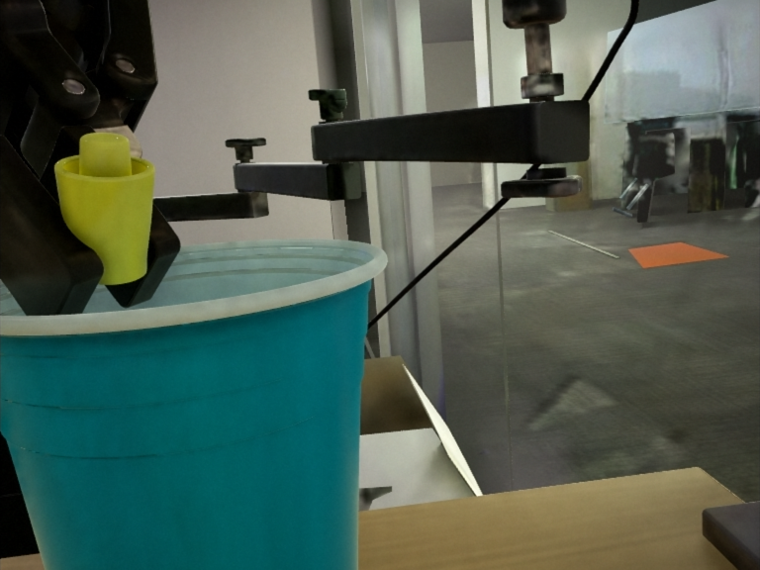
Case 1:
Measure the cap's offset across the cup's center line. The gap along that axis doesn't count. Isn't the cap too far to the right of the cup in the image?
No

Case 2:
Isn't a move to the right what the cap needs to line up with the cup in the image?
Yes

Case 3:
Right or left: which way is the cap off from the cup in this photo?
It's off to the left.

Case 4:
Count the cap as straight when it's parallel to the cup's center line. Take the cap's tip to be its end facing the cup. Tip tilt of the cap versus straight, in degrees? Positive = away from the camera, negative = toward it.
+15°

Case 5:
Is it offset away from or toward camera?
Toward

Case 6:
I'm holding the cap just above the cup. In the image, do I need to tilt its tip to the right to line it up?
Yes

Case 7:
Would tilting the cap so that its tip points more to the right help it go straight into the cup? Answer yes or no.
yes
